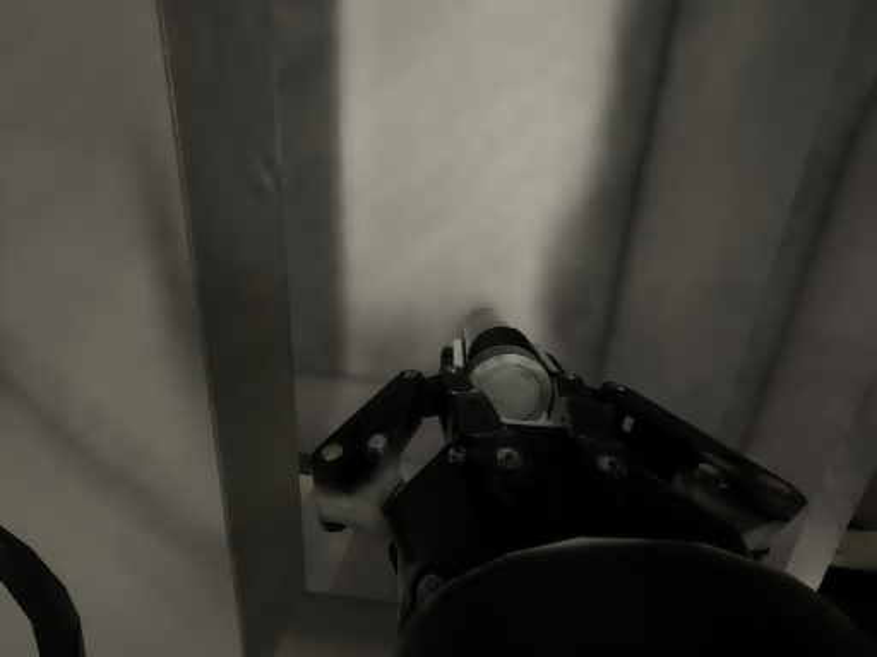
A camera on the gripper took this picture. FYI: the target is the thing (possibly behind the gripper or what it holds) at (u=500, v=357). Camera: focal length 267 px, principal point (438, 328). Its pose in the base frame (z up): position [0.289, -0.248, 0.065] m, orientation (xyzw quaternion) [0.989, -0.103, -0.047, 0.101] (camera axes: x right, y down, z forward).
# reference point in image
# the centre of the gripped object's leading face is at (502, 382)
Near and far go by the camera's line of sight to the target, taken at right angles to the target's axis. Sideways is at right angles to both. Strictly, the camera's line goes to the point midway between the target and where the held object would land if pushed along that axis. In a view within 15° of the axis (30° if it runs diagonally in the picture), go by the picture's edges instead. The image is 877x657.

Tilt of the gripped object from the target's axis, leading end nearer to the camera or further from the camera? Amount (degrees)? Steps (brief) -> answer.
If it were straight, the gripped object would be seen about 25° from end-on
It's seen about 29° from end-on
Its tail end leans 29 - 25 = 4° further from the camera, so its leading end points nearer to the camera
Answer: 4° nearer
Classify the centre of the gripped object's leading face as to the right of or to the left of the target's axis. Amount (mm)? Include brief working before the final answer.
Leading end at (502, 382), target at (500, 357)
Gap along the axis ≈ 35.0 mm
Pushed straight on, it lands at (493, 360)
Its miss has a component of 7.0 px to the left
Scale that way ≈ 1.59 px/mm
Offset = 7.0 / 1.59 = 4.4 mm
Answer: 4.4 mm left
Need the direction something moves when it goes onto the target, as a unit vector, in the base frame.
[0.00, 0.00, -1.00]
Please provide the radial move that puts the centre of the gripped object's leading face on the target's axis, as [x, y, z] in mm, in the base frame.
[4.3, 1.0, 0.0]
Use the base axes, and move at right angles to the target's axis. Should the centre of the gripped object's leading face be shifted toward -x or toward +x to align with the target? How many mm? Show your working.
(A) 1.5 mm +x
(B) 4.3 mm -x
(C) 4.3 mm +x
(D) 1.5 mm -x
Move to the right ≈ 4.4 mm, along [0.98, 0.22, 0.00]
Move further from the camera ≈ -0.1 mm, along [0.22, -0.98, 0.00]
x: 4.4 × 0.98 + -0.1 × 0.22 = 4.3 mm
Answer: C
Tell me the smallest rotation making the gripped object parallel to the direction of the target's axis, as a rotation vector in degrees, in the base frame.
[-4, 0, 0]
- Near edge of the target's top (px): (487, 328)
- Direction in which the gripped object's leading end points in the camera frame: [0.06, -0.28, 0.96]
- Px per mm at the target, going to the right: 1.6
